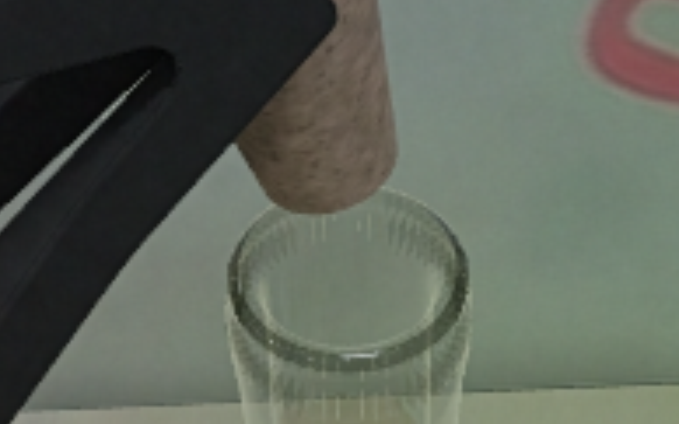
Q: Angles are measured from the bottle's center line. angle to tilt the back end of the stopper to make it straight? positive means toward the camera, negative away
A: -3°
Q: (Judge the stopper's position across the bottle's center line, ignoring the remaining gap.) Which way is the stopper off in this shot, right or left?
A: It's off to the left.
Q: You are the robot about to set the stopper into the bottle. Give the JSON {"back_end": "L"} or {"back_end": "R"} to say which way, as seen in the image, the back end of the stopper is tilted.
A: {"back_end": "L"}
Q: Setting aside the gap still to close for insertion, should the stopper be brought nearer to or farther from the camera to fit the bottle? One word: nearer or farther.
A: nearer
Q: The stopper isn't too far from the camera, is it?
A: Yes, it is.
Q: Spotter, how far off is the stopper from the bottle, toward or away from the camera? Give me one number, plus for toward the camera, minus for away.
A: -12 mm
